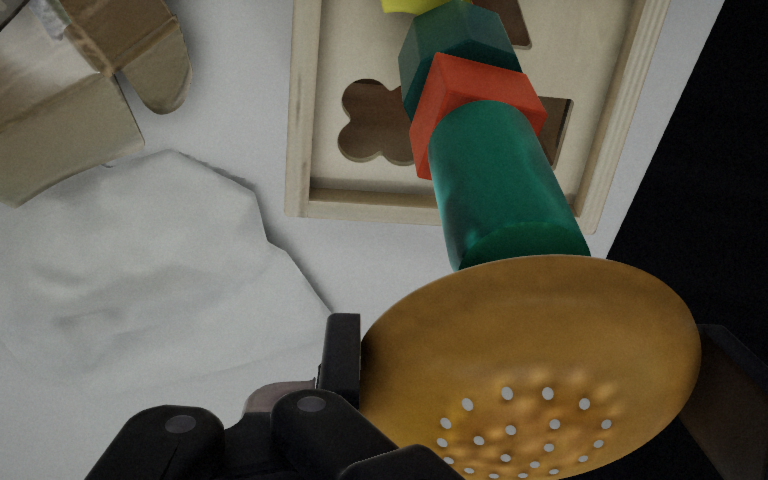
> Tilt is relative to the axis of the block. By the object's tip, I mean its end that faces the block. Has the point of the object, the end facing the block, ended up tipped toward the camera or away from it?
Toward the camera

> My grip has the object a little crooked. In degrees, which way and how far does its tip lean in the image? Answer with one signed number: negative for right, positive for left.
-4°

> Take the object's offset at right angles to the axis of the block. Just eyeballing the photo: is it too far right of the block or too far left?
It's too far left.

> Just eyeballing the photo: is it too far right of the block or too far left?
It's too far left.

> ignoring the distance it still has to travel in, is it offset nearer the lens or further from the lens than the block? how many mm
further from the lens, 9.2 mm

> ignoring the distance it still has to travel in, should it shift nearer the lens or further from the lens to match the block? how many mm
nearer the lens, 9.2 mm

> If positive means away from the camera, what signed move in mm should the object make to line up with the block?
-9.2 mm
